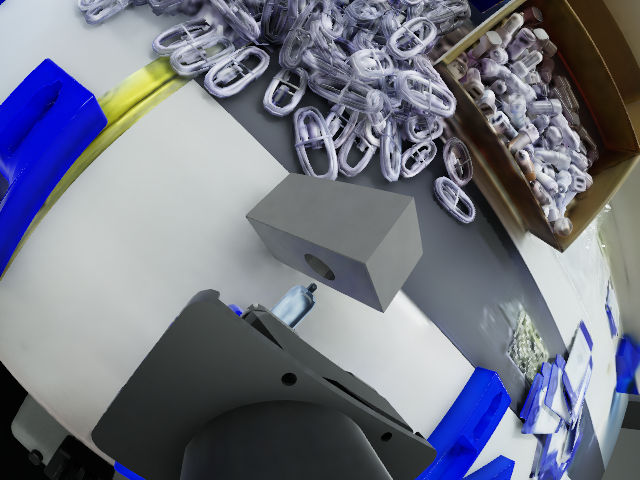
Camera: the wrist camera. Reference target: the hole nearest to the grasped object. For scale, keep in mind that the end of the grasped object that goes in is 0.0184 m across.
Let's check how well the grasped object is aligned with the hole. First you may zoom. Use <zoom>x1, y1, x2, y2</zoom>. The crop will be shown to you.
<zoom>240, 230, 360, 350</zoom>
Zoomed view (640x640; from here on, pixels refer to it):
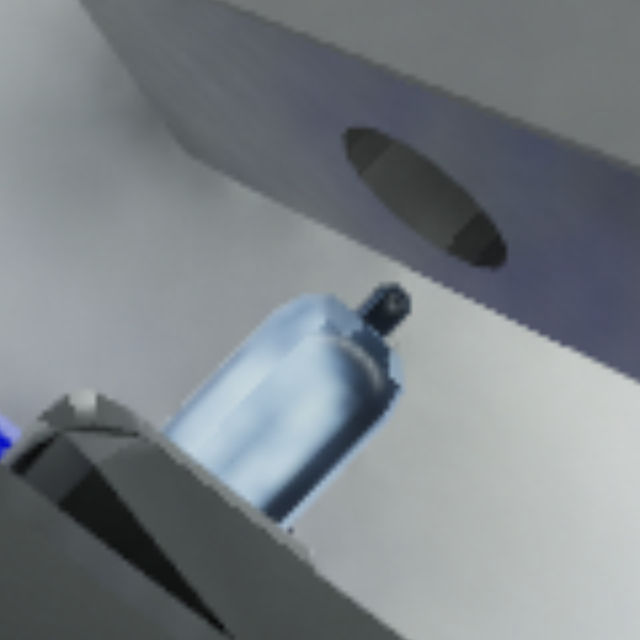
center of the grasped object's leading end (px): (403, 290)
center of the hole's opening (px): (423, 199)
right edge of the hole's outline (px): (504, 266)
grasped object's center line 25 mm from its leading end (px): (254, 446)
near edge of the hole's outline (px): (445, 171)
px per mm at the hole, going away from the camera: 2.7
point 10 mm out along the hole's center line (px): (369, 263)
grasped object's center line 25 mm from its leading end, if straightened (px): (265, 455)
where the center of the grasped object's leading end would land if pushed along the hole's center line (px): (452, 231)
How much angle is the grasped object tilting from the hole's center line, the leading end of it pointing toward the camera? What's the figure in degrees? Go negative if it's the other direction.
13
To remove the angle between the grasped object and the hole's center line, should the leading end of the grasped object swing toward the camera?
no
